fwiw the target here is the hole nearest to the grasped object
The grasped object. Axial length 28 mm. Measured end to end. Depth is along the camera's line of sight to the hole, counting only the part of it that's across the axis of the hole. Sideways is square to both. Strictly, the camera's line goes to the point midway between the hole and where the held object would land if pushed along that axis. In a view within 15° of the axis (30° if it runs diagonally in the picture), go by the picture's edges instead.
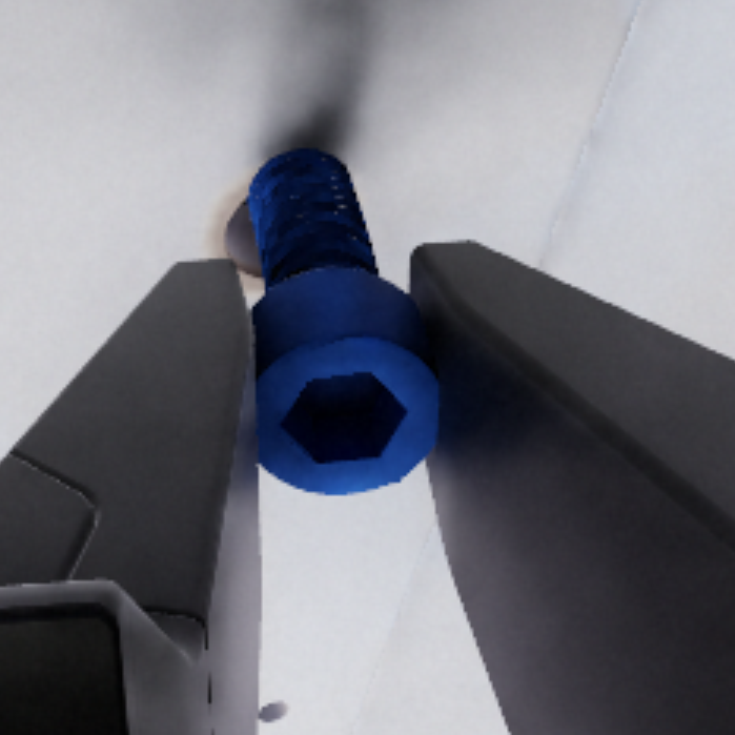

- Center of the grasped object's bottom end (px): [300, 191]
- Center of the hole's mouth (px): [280, 230]
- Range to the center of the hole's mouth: 13.1 cm
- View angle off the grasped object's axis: 30.1°
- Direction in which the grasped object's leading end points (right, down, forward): [-0.01, -0.59, 0.81]
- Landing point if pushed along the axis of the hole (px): [291, 175]
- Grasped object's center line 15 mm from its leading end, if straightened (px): [367, 316]
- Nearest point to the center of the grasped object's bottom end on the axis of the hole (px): [289, 247]

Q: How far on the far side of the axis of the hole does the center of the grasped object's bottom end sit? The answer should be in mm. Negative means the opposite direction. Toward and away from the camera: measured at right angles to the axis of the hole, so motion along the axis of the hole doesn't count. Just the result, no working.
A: -4.4

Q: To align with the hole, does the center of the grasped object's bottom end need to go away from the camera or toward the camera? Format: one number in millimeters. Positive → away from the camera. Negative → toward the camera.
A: 4.4

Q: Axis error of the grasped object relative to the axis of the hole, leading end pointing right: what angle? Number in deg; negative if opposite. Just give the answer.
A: 8.6

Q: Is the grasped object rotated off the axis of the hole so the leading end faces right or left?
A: Right

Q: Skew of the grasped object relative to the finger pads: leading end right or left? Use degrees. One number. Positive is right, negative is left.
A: 1.2

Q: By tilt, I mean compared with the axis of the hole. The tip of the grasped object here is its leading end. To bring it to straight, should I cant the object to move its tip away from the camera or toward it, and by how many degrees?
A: Tip toward the camera, 11.1°
